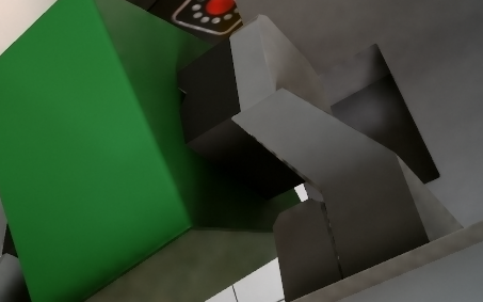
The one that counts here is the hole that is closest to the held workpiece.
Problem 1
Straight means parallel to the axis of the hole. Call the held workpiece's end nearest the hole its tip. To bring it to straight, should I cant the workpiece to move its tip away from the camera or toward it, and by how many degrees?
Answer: Tip toward the camera, 3.2°
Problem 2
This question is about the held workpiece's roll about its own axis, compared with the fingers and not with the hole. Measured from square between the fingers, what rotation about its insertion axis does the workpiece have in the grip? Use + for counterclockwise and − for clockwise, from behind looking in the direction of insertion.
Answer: 5.7°
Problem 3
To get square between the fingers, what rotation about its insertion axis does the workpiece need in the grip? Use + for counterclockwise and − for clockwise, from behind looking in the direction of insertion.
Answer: -5.7°
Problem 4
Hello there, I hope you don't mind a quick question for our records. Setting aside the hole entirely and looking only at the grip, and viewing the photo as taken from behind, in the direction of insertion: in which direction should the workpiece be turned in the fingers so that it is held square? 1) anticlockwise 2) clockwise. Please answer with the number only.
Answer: 2
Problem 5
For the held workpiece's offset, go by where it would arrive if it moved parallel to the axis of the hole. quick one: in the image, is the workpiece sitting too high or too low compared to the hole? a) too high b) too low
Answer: b
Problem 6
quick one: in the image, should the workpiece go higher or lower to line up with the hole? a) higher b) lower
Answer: a
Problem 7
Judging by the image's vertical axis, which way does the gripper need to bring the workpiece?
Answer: Up
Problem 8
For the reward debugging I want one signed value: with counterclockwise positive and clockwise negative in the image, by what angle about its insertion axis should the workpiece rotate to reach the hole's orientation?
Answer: -6.9°
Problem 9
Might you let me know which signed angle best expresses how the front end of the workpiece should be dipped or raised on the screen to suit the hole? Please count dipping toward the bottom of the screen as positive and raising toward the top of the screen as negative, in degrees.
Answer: +1.8°
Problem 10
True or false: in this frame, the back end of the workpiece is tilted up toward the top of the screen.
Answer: False
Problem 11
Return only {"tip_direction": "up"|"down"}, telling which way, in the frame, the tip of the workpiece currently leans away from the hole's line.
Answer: {"tip_direction": "up"}
